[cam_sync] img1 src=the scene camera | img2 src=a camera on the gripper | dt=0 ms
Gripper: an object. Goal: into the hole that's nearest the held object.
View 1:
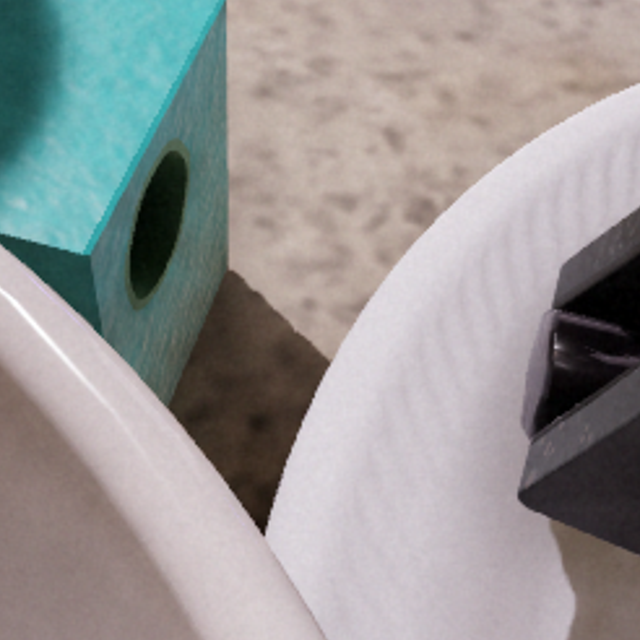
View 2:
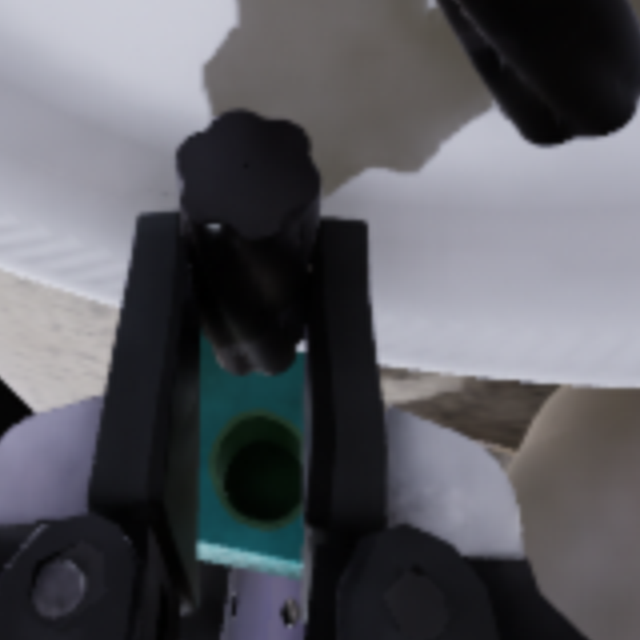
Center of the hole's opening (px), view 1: (159, 225)
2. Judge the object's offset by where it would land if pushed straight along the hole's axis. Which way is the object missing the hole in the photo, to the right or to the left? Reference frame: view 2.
It's missing it to the right.
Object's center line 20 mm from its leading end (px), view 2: (247, 262)
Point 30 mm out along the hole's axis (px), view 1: (429, 294)
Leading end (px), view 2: (254, 326)
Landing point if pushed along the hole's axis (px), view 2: (265, 409)
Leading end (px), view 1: (529, 369)
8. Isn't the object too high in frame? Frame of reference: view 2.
Yes
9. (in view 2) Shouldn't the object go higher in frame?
No
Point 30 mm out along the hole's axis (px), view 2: (254, 421)
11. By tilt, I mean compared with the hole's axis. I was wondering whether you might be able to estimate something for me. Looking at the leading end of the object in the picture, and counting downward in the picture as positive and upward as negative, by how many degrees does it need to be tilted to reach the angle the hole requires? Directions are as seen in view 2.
-2°
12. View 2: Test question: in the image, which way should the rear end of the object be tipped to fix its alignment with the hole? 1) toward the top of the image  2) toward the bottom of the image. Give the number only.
2
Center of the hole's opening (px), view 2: (262, 466)
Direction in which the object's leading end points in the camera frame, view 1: [-0.96, -0.27, 0.12]
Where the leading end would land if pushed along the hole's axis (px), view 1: (166, 275)
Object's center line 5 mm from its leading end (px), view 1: (574, 382)
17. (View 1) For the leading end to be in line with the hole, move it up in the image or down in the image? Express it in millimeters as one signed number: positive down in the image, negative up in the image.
-5
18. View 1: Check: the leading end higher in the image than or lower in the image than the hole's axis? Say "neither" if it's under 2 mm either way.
Lower
